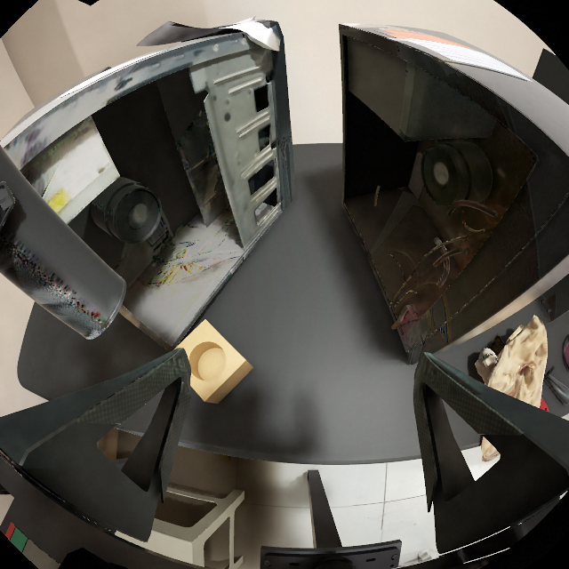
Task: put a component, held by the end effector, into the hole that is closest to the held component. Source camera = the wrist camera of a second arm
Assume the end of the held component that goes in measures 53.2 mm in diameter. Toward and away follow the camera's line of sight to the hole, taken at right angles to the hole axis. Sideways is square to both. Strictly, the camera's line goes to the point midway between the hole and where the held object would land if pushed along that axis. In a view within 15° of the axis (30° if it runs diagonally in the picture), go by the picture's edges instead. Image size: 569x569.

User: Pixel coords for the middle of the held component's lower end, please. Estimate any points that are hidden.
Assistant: [103, 307]
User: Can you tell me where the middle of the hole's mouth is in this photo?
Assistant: [206, 360]
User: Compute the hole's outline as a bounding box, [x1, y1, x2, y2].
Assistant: [188, 341, 225, 380]
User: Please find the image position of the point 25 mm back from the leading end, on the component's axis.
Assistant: [78, 288]
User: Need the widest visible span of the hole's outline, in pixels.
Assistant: 40 px
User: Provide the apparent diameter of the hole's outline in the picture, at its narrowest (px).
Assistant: 37 px
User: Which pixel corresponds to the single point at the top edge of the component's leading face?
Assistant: [122, 278]
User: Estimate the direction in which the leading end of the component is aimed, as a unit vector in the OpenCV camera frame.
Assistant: [0.32, 0.56, 0.76]
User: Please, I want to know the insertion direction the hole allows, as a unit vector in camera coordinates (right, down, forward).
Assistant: [0.06, 0.47, 0.88]
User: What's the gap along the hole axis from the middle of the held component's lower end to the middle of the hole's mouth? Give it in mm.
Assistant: Hard to tell at this size: roughly 175 to 212 mm. A closer look would help.
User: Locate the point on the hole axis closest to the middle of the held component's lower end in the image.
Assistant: [120, 301]
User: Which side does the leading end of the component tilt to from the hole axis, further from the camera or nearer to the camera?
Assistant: nearer
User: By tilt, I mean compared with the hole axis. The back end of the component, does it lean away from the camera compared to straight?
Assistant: Yes
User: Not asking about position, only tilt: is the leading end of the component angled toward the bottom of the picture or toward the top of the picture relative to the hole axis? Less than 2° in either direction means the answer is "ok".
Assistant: ok
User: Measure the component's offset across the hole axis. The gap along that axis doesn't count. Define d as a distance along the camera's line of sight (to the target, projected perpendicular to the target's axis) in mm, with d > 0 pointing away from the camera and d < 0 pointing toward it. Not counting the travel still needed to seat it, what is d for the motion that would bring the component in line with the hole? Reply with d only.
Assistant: -12.4
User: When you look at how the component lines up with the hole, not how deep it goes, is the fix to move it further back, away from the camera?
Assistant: No
